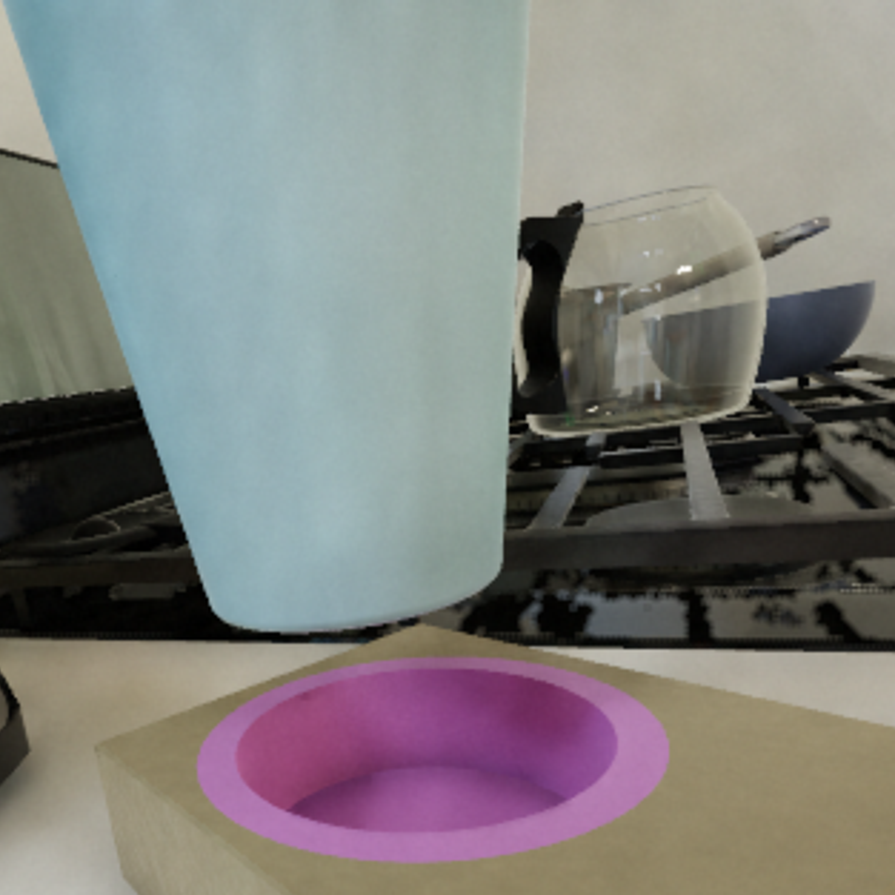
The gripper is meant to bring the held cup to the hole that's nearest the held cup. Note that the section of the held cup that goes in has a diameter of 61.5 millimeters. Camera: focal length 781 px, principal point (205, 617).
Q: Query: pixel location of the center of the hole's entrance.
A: (413, 733)

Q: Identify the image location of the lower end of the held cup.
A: (351, 589)

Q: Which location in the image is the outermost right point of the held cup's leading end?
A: (498, 568)

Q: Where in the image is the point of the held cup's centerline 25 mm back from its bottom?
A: (333, 461)

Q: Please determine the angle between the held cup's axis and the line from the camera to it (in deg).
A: 75

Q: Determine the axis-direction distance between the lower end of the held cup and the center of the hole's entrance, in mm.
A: 25.3

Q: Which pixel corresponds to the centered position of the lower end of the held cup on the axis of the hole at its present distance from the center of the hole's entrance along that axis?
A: (400, 603)

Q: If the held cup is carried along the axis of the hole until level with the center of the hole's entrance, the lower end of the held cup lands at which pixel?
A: (366, 707)

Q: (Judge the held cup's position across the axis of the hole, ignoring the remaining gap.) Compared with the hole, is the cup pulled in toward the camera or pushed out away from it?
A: Pushed out

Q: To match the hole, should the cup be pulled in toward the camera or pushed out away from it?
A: Pulled in

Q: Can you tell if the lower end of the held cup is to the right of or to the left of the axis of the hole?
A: Left

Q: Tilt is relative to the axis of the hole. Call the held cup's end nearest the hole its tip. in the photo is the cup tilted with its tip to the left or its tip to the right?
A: right

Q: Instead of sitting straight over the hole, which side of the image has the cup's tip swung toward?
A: Right
